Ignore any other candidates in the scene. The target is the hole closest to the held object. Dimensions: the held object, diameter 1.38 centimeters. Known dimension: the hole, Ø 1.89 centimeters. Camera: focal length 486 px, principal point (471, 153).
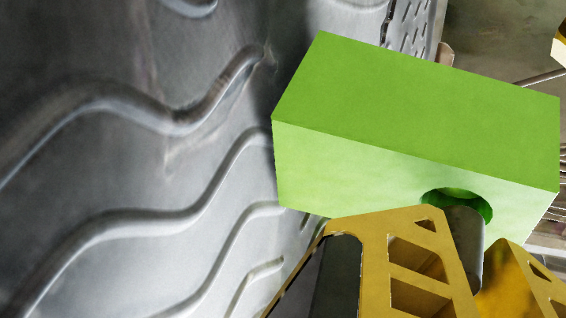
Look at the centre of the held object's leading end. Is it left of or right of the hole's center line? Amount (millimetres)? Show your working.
Leading end at (456, 223), hole at (455, 210)
Gap along the axis ≈ 4.0 mm
Pushed straight in, it lands at (459, 209)
Its miss has a component of 3.8 px right
Scale that way ≈ 4.01 px/mm
Offset = 3.8 / 4.01 = 0.9 mm
So: 0.9 mm right

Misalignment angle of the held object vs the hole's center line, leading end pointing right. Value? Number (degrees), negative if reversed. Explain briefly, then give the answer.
Leading end at (456, 223)
10 mm back along its center line: (454, 256)
If it were straight, that would be at (450, 259)
The difference has a component of 3.4 px right
At about 4.36 px/mm, that's 3.4 / 4.36 = 0.8 mm
Its tail end leans asin(0.8 / 10) = 5° that way, so its leading end points left
So: -5

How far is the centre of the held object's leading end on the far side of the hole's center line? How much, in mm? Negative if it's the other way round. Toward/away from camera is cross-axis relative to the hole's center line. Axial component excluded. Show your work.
Leading end at (456, 223), hole at (455, 210)
Gap along the axis ≈ 4.0 mm
Pushed straight in, it lands at (459, 209)
Its miss has a component of 1.4 px towards the camera
Scale that way ≈ 2.26 px/mm
Offset = 1.4 / 2.26 = 0.6 mm
So: -0.6

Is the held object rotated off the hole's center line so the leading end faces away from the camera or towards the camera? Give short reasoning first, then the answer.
Leading end at (456, 223)
10 mm back along its center line: (454, 256)
If it were straight, that would be at (450, 259)
The difference has a component of 3.2 px towards the camera
At about 2.14 px/mm, that's 3.2 / 2.14 = 1.5 mm
Its tail end leans asin(1.5 / 10) = 9° that way, so its leading end points away from the camera
So: Away
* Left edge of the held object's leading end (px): (428, 220)
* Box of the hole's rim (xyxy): [417, 187, 492, 231]
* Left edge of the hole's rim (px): (417, 204)
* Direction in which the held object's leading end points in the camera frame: [0.03, -0.65, 0.76]
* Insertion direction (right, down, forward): [0.12, -0.74, 0.66]
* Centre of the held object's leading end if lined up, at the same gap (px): (452, 224)
